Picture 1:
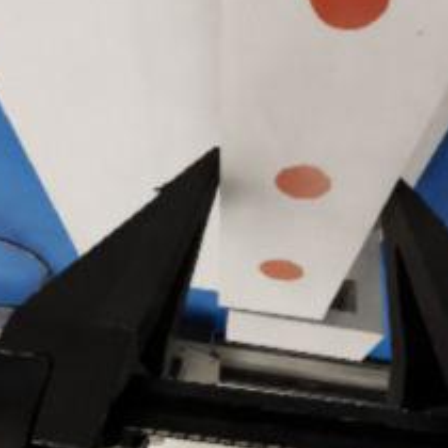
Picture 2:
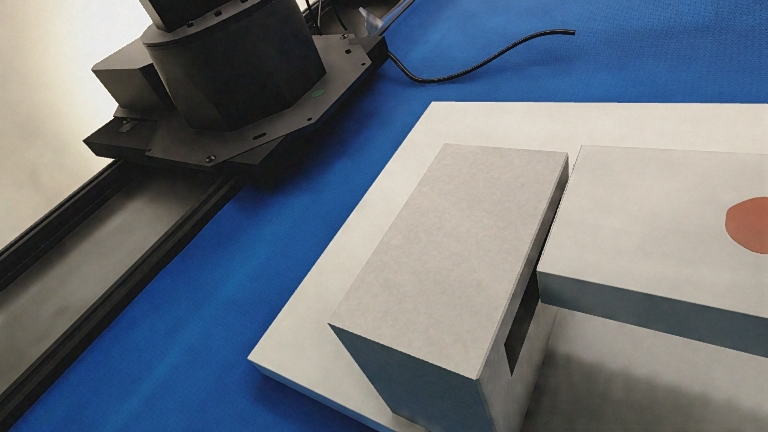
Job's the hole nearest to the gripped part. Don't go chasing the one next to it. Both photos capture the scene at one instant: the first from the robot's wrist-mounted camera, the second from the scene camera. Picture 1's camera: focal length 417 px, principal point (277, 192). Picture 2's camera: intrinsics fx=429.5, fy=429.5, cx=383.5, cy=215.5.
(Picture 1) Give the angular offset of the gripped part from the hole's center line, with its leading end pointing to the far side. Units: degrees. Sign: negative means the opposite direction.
1
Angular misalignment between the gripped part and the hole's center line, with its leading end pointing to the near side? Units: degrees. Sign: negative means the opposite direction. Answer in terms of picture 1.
-1
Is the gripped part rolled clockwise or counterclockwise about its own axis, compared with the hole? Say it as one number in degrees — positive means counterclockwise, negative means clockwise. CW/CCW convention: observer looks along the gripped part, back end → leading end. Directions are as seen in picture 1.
1
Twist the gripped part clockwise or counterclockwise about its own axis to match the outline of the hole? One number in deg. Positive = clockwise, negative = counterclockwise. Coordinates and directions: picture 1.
1
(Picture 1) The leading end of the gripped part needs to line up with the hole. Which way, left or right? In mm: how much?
15.5 mm right
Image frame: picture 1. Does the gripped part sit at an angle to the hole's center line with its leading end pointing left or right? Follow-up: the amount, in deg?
1 deg right
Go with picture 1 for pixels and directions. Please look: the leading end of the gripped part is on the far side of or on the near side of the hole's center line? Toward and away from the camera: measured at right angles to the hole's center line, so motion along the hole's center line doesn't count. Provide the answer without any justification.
near side
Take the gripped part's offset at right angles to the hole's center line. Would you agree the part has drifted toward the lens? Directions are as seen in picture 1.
Yes
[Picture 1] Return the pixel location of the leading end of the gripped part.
(271, 298)
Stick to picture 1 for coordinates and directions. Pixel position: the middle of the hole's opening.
(305, 288)
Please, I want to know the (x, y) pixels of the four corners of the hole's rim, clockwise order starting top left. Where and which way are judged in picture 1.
(257, 264), (356, 280), (356, 313), (252, 296)
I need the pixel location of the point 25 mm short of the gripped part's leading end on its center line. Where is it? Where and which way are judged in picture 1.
(277, 278)
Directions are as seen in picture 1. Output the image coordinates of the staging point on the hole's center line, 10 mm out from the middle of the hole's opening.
(309, 280)
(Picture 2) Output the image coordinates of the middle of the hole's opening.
(537, 280)
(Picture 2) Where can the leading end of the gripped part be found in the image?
(561, 218)
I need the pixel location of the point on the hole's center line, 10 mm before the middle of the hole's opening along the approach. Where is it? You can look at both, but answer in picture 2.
(571, 288)
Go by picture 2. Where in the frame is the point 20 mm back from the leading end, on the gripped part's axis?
(633, 228)
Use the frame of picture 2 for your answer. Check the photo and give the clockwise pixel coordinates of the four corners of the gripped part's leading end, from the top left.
(580, 144), (581, 179), (540, 302), (535, 270)
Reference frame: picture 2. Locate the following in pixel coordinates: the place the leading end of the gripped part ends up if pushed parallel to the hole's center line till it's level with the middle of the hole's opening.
(552, 216)
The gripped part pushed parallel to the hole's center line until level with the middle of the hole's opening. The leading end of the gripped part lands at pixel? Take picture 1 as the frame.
(271, 300)
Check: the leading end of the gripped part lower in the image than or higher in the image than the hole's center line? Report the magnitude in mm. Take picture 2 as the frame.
20.9 mm higher
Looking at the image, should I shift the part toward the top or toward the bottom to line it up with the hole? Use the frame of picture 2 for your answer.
Shift it toward the bottom of the image.
